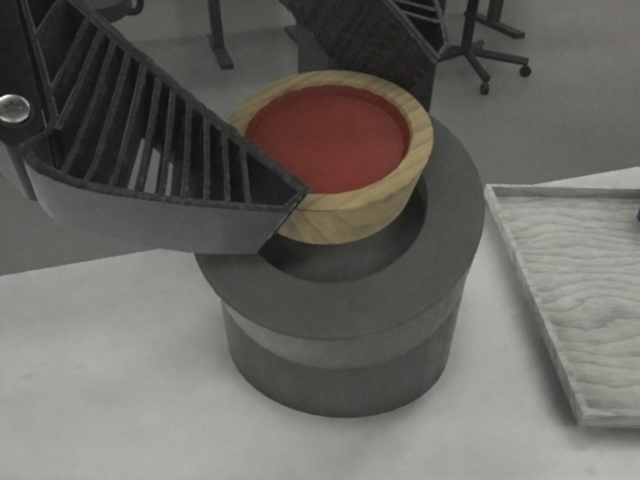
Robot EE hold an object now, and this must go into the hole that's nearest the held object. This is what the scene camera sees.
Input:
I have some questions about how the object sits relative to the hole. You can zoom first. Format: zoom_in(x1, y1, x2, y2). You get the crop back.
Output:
zoom_in(170, 50, 470, 350)
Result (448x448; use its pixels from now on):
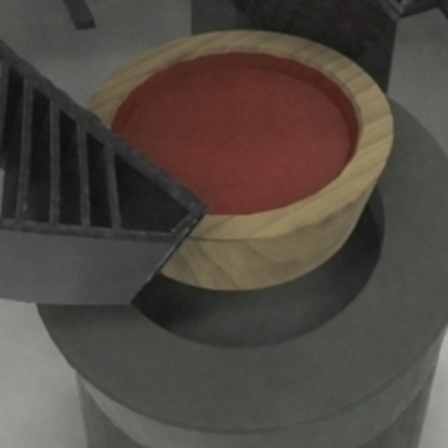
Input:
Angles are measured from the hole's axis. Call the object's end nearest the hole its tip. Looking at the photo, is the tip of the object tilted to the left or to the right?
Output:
To the left.
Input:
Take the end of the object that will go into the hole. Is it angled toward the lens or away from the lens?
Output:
Toward the lens
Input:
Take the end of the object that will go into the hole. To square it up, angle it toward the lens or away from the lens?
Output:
Away from the lens
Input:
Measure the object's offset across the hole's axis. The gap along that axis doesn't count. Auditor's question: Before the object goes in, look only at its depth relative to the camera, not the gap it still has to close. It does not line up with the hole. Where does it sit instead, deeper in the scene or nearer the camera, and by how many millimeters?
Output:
Nearer the camera, 0.8 mm
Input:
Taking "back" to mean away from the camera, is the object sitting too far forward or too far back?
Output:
too far forward
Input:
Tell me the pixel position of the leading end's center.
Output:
(236, 195)
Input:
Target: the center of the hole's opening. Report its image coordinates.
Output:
(243, 220)
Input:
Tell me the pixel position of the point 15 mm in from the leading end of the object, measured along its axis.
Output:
(233, 131)
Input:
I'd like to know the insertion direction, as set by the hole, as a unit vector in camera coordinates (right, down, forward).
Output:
[0.10, 0.48, 0.87]
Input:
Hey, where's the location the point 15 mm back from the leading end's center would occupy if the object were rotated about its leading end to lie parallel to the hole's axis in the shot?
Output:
(229, 142)
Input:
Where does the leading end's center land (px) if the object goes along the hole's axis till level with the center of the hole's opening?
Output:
(241, 223)
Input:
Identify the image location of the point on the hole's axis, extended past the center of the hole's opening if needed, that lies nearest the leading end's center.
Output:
(239, 191)
